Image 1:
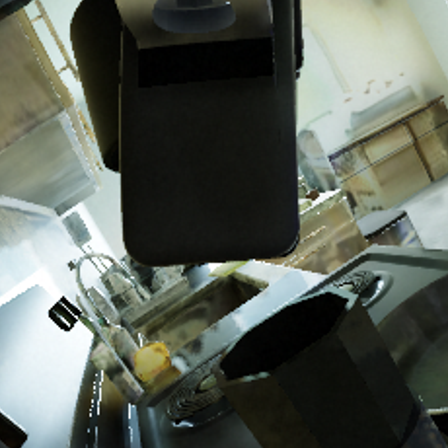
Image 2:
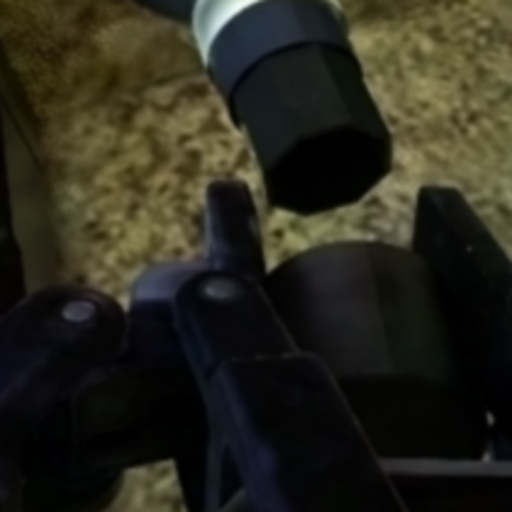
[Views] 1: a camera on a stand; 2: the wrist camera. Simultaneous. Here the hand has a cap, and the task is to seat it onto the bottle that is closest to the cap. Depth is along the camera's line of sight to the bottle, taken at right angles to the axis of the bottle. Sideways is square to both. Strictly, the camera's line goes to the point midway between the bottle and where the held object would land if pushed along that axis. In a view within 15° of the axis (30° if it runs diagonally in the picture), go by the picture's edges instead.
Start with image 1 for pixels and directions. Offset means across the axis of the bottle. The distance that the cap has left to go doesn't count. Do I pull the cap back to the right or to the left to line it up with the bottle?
left
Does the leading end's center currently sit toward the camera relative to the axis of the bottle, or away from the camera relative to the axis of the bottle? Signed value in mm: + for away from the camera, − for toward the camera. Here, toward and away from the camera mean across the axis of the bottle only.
8
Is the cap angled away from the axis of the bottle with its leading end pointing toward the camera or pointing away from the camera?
toward
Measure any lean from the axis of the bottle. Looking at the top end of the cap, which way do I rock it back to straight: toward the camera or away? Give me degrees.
Toward the camera, 12°
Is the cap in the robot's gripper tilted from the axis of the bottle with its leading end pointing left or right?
left
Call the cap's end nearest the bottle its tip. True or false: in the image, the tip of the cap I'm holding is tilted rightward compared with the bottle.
False
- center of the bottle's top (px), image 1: (281, 333)
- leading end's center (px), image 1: (200, 134)
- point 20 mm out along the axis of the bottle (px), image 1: (214, 223)
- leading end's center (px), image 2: (348, 312)
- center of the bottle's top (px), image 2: (327, 171)
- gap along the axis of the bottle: 33 mm
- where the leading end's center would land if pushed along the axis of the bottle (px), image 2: (289, 161)
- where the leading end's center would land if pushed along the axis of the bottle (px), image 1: (299, 305)
